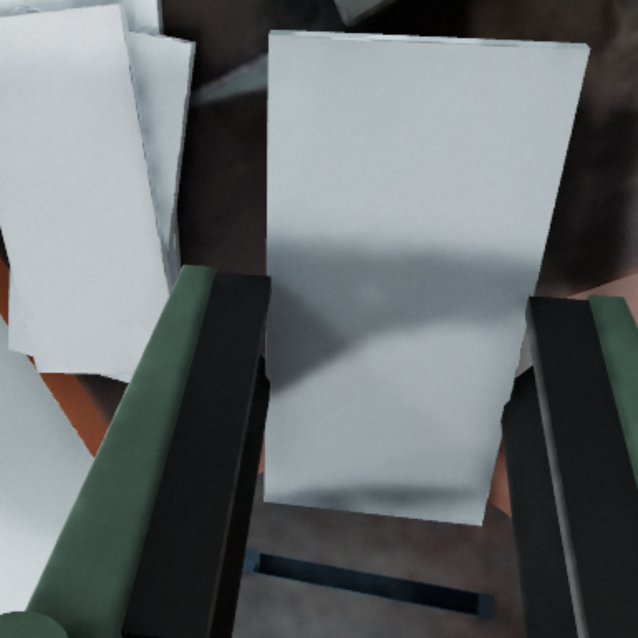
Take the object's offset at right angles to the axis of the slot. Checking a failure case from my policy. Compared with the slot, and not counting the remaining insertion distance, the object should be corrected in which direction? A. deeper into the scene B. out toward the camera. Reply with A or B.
B
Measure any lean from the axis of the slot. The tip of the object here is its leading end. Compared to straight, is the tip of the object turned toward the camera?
No
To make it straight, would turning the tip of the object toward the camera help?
Yes
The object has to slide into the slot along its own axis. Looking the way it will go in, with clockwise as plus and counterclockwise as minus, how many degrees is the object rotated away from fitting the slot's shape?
-6°
